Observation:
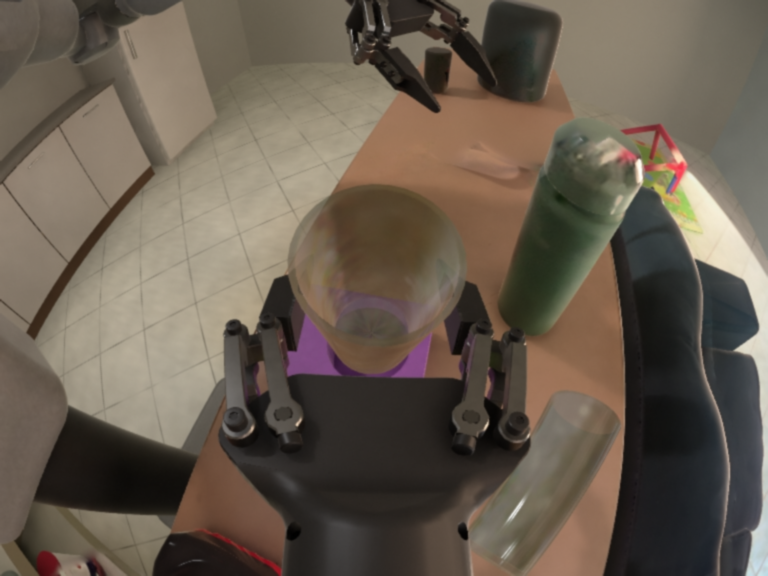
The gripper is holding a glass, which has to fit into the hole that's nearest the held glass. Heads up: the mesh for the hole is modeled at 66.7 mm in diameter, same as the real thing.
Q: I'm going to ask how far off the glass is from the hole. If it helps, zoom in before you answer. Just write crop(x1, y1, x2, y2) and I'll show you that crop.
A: crop(180, 120, 500, 440)
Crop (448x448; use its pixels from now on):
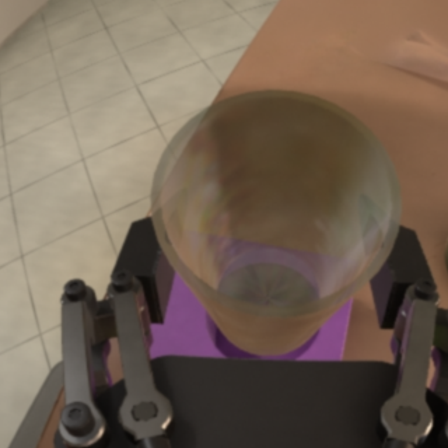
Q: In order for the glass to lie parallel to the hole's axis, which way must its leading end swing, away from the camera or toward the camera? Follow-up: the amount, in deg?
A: Toward, 14 degrees
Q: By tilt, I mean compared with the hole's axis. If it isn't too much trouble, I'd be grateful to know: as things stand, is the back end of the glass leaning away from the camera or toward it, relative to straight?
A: Toward
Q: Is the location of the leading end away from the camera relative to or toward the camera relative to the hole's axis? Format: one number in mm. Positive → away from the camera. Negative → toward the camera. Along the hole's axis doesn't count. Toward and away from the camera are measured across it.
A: 2.1
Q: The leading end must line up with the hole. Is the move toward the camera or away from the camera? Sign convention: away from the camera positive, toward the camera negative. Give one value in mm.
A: -2.1
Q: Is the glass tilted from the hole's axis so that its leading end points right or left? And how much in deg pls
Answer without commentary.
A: Left, 3 degrees
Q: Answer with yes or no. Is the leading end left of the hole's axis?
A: No
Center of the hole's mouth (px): [263, 312]
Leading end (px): [268, 300]
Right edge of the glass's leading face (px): [323, 292]
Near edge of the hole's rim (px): [271, 368]
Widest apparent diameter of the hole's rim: 117 px
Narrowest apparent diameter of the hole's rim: 105 px
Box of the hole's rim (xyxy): [205, 262, 322, 368]
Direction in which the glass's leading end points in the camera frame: [-0.05, 0.36, 0.93]
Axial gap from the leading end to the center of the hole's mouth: 11.0 mm
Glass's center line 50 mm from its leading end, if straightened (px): [261, 252]
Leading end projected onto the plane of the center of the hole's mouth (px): [269, 308]
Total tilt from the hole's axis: 14 degrees
